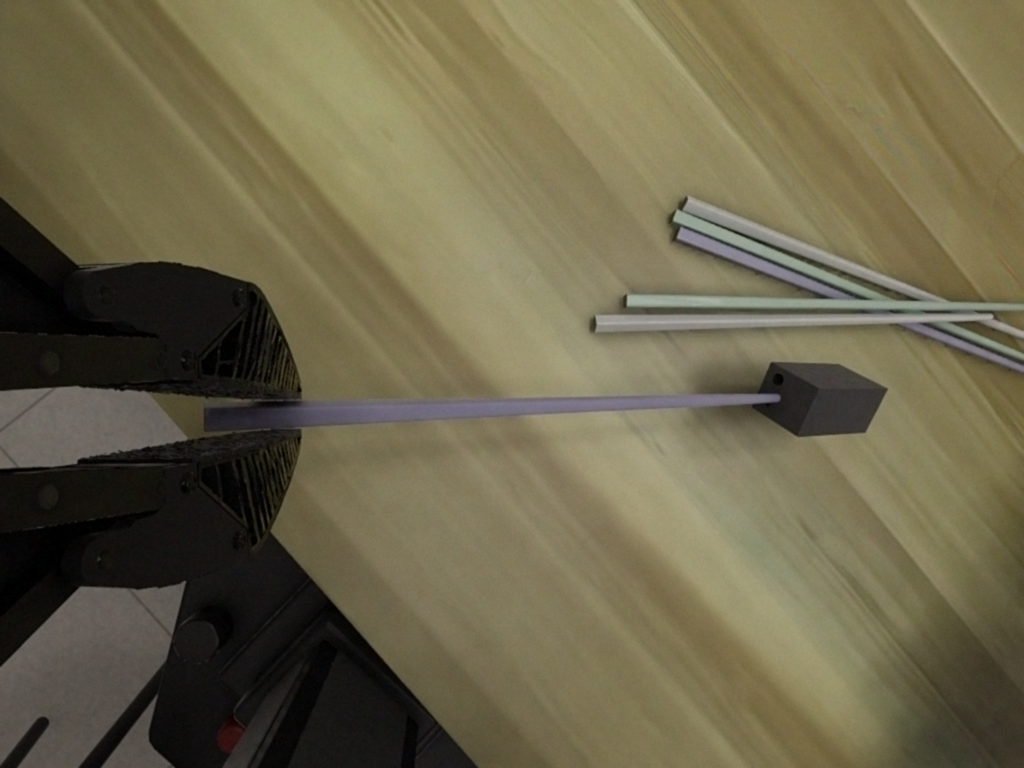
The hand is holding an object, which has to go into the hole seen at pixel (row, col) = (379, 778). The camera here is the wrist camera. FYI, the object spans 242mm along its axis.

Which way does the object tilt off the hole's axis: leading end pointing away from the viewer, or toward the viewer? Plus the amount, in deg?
Toward, 4 deg
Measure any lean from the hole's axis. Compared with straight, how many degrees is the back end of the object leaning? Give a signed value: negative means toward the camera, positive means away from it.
+4°
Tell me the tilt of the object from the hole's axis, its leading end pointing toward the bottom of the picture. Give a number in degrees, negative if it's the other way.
-1
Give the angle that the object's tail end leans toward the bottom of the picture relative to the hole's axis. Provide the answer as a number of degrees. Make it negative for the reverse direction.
1
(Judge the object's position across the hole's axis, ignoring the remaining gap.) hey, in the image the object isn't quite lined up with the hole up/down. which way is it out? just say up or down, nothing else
down
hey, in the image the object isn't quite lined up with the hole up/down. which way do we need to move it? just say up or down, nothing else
up
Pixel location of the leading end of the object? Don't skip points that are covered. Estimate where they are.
(777, 397)
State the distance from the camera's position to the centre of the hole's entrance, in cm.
31.6 cm
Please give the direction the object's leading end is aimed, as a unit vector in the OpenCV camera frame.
[0.90, -0.01, 0.44]
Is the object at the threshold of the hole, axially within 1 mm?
Yes
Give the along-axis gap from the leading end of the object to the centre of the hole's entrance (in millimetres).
0.2 mm
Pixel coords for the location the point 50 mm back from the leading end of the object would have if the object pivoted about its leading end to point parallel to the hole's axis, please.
(702, 399)
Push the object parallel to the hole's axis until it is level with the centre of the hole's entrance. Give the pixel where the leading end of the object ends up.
(778, 397)
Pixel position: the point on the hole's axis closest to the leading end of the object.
(777, 379)
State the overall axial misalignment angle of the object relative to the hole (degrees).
4 deg
